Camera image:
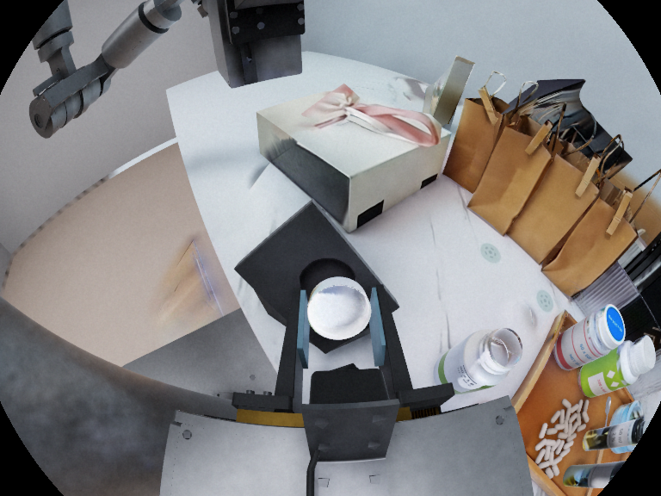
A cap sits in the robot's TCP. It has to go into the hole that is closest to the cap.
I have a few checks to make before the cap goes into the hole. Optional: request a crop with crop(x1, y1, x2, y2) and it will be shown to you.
crop(270, 200, 420, 350)
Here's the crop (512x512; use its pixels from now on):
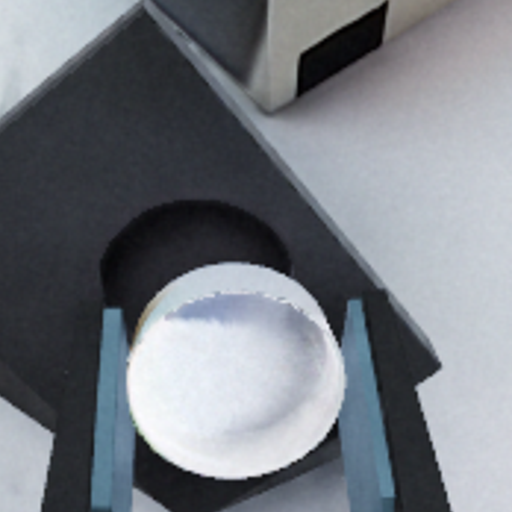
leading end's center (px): x=232, y=353
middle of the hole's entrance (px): x=196, y=290
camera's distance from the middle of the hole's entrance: 17.4 cm
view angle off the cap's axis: 29°
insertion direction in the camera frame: [-0.02, -0.35, 0.94]
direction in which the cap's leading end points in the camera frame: [-0.01, -0.27, 0.96]
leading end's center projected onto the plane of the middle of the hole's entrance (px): x=228, y=315
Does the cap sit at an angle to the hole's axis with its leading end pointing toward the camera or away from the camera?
away
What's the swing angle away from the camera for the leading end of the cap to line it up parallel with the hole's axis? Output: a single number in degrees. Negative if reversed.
-5
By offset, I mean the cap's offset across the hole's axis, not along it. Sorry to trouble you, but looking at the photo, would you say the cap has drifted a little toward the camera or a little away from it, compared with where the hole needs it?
away
